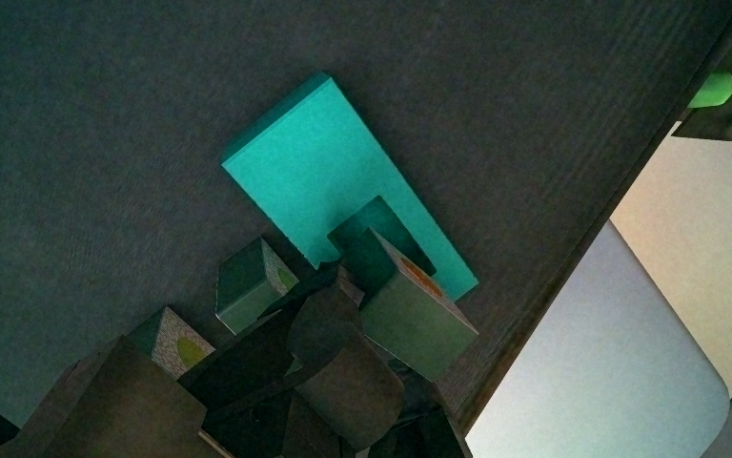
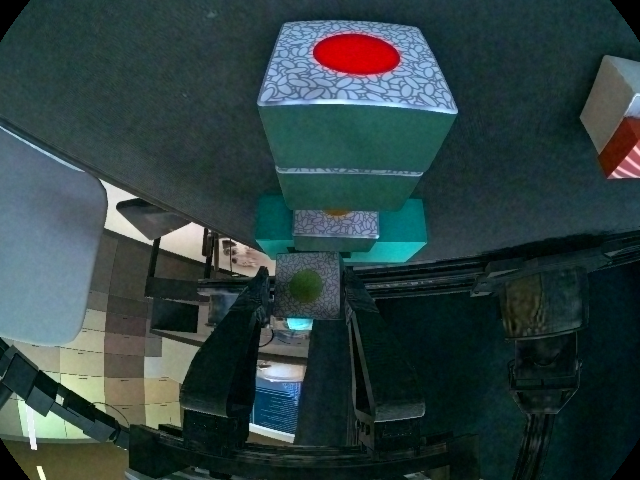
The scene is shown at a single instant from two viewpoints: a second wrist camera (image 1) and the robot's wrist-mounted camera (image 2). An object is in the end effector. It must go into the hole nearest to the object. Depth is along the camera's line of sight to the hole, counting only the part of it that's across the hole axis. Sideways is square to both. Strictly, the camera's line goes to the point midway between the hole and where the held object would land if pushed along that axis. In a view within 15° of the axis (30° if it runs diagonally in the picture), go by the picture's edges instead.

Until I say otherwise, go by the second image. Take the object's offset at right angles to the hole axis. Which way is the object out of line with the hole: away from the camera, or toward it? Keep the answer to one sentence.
It is out of line toward the camera.
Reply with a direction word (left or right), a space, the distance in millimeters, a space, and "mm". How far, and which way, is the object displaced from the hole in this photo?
left 5.6 mm
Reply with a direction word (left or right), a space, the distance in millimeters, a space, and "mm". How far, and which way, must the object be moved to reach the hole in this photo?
right 5.6 mm
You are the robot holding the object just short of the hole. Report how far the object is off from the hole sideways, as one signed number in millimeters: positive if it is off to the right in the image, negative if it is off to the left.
-5.6 mm
